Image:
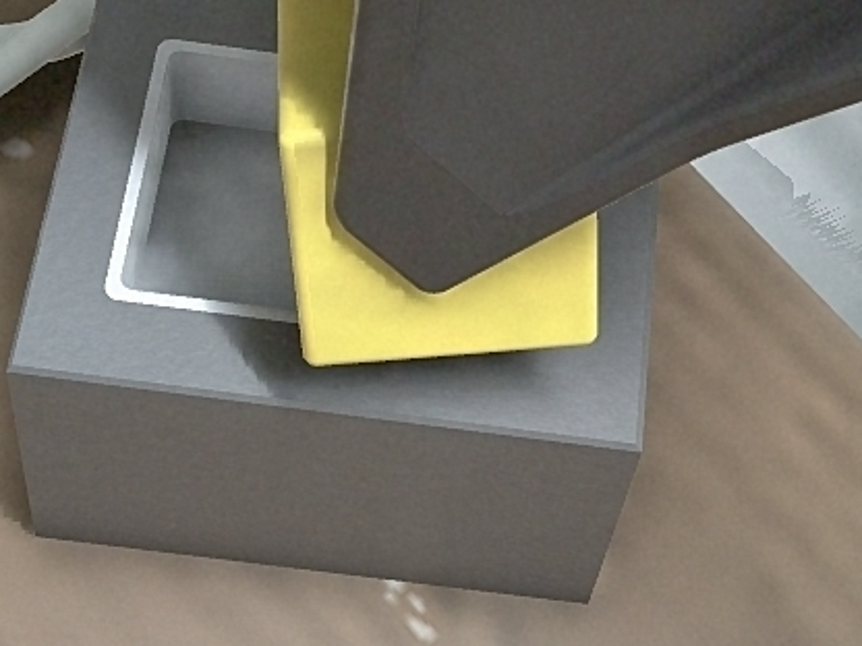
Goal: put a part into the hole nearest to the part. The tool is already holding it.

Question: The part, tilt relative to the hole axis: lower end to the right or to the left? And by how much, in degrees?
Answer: Right, 8°

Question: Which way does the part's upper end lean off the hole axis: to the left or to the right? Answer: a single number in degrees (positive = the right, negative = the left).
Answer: -8

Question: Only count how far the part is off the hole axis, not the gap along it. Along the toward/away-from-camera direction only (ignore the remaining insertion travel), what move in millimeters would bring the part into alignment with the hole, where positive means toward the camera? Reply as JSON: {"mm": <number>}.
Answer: {"mm": -11.7}

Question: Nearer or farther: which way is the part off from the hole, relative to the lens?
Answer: Nearer

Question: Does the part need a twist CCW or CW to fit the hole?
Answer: It needs a 9° twist CW.

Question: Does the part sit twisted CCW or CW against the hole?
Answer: It sits twisted 9° CCW.

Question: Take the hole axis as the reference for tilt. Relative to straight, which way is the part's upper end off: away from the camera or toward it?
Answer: Its upper end is off away from the camera.

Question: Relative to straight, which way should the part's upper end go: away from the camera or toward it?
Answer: Its upper end should go toward the camera.
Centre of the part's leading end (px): (443, 265)
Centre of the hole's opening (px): (287, 183)
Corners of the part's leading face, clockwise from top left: (301, 187), (569, 168), (599, 349), (304, 372)
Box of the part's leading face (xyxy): [301, 168, 599, 372]
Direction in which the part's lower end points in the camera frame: [0.01, 0.79, 0.62]
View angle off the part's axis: 49°
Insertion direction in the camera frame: [-0.13, 0.54, 0.83]
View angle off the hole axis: 32°
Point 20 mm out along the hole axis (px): (293, 61)
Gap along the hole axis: 7.6 mm
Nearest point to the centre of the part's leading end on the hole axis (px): (289, 139)
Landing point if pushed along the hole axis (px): (437, 306)
